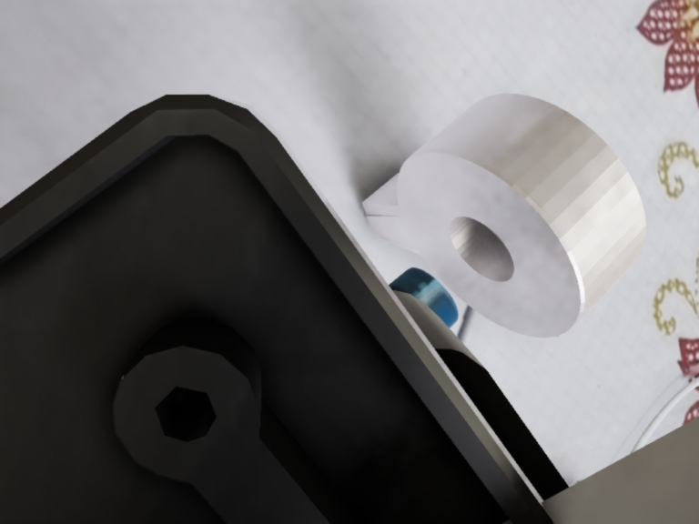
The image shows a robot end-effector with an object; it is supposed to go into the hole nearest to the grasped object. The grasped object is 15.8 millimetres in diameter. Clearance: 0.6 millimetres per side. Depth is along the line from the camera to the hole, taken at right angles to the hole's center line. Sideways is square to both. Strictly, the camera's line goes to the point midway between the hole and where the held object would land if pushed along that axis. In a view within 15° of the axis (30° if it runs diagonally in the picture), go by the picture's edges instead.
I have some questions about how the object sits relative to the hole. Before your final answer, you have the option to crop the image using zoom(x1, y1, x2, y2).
zoom(370, 150, 550, 330)
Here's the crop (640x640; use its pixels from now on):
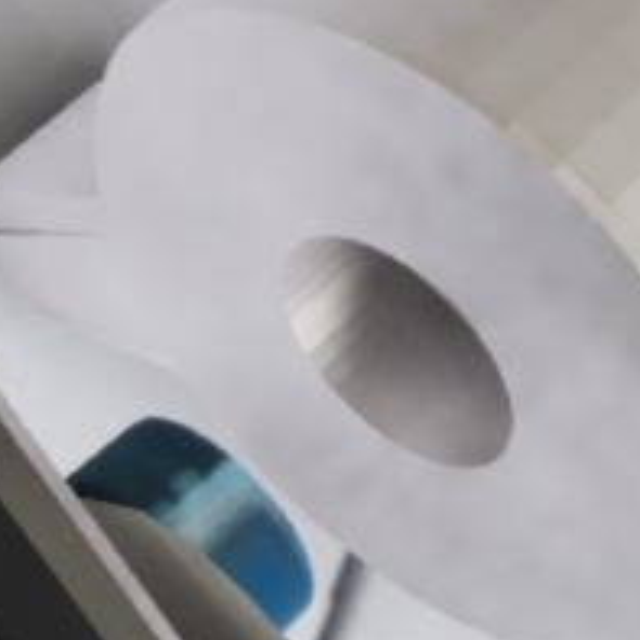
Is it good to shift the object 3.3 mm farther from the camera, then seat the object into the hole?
Not yet. That move goes the wrong way. Shift the object 3.3 mm closer to the camera. Then push it straight in.
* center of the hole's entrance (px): (393, 354)
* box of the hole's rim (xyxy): [281, 236, 512, 467]
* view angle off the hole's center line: 60°
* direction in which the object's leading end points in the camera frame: [0.72, -0.61, 0.33]
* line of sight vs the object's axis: 68°
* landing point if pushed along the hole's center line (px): (373, 372)
